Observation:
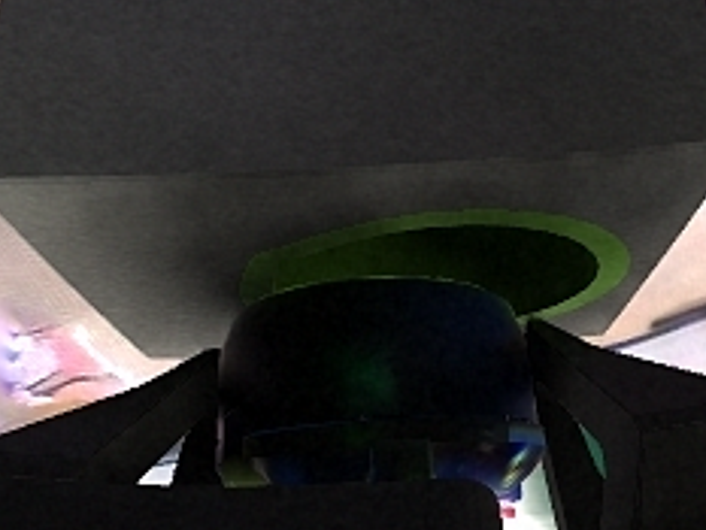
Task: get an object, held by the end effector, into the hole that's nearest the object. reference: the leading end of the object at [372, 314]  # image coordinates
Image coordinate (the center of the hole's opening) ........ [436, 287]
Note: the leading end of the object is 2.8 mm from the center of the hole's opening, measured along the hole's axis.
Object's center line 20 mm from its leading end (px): [377, 409]
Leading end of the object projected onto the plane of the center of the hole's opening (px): [371, 301]
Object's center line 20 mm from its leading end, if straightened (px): [377, 409]
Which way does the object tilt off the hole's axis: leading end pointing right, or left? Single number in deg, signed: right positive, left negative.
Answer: 0
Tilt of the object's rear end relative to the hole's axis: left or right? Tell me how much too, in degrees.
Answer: 0 deg
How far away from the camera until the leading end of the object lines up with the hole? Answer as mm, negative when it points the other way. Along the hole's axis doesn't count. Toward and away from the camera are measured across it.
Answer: -6.7
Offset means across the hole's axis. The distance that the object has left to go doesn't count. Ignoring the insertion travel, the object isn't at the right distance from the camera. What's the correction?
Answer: Bring it closer to the camera.
